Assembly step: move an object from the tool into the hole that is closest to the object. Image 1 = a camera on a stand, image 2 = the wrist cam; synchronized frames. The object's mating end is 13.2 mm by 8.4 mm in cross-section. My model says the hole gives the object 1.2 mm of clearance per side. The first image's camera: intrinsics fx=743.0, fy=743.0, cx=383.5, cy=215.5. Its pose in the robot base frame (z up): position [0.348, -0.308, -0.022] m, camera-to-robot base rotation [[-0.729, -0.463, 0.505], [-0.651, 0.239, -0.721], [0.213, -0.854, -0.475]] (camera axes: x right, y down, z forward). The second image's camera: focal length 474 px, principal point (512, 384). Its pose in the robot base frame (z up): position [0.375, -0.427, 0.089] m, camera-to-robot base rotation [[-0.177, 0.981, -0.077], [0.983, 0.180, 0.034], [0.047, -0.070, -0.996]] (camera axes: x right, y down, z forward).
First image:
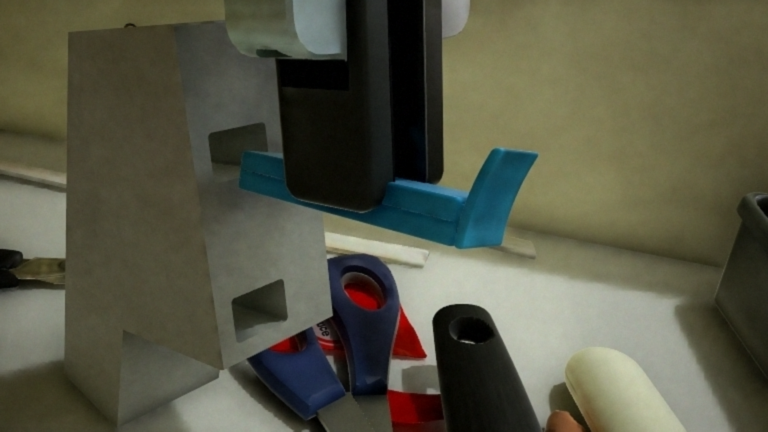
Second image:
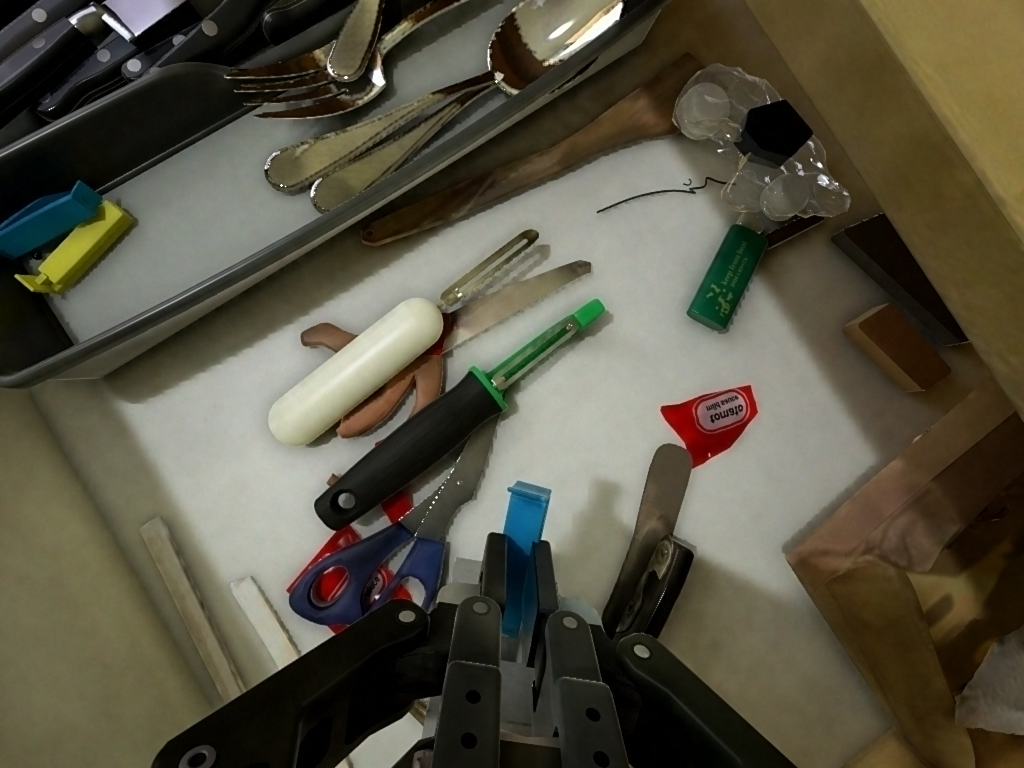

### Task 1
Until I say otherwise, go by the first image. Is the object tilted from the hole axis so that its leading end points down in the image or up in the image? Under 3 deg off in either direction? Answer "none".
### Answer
up
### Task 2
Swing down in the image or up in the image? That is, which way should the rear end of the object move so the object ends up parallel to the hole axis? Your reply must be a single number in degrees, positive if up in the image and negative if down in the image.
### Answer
4
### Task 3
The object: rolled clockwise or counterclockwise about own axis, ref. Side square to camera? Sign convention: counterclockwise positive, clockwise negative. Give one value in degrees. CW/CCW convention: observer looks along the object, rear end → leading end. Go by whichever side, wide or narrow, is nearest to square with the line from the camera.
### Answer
8
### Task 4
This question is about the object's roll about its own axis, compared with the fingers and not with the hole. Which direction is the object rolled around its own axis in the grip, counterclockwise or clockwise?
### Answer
clockwise
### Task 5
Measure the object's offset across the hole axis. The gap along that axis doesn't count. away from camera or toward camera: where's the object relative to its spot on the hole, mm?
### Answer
away from camera, 1.4 mm
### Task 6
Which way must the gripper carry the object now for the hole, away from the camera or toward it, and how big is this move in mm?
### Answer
Toward the camera, 1.4 mm.
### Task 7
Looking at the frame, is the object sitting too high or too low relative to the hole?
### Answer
Too low
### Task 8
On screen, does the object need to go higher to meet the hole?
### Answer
Yes
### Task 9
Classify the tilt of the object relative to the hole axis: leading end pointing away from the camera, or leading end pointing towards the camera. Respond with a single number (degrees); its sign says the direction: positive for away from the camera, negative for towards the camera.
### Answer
-1
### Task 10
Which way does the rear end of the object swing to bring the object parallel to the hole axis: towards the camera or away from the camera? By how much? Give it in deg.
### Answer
1 deg towards
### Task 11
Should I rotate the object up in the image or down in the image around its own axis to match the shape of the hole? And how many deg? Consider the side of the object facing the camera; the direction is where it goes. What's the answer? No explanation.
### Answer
14 deg down
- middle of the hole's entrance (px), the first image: (240, 152)
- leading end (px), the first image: (262, 170)
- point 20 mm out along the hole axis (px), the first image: (303, 158)
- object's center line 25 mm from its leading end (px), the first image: (348, 189)
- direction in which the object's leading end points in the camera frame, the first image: [-0.76, -0.19, 0.62]
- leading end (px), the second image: (503, 626)
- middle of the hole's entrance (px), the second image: (501, 647)
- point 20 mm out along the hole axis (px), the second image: (510, 604)
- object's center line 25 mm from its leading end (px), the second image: (515, 568)
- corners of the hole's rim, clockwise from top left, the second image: (481, 633), (521, 639), (521, 663), (479, 657)
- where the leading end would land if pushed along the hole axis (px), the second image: (500, 639)
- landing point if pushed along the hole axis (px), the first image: (243, 168)
